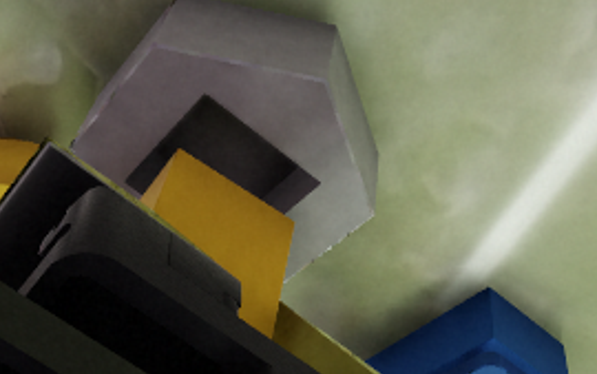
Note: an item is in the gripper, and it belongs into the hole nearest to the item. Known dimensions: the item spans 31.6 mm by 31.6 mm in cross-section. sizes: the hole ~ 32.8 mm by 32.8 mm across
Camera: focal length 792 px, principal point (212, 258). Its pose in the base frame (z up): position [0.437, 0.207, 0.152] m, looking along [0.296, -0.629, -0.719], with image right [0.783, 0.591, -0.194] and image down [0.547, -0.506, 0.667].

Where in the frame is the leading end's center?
(202, 226)

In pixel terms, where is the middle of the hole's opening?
(219, 182)

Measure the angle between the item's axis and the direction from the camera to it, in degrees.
42 deg

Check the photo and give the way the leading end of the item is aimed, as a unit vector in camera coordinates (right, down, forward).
[0.20, -0.66, 0.72]

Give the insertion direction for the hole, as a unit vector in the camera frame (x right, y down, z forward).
[0.19, -0.67, 0.72]

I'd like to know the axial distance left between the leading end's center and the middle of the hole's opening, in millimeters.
2.6 mm

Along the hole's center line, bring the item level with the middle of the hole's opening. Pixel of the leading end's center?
(204, 219)

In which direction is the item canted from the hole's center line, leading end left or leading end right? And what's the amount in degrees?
0 deg

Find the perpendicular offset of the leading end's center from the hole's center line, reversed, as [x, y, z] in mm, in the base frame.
[-4.2, 11.3, 0.0]

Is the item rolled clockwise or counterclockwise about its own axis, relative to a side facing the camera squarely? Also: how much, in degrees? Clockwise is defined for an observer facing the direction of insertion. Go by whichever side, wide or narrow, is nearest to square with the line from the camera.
Clockwise, 17 deg

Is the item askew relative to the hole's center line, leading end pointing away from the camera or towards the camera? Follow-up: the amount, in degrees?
0 deg

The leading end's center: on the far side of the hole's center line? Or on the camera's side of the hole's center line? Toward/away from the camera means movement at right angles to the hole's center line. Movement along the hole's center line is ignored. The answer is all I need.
Far side

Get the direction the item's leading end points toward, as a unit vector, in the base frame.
[0.01, 0.00, -1.00]

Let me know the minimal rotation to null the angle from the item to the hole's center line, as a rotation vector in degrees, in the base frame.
[0, 1, 0]

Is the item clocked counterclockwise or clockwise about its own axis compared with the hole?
Counterclockwise

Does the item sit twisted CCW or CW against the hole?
It sits twisted 5° CCW.

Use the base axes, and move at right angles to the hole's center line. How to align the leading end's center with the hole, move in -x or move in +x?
-x
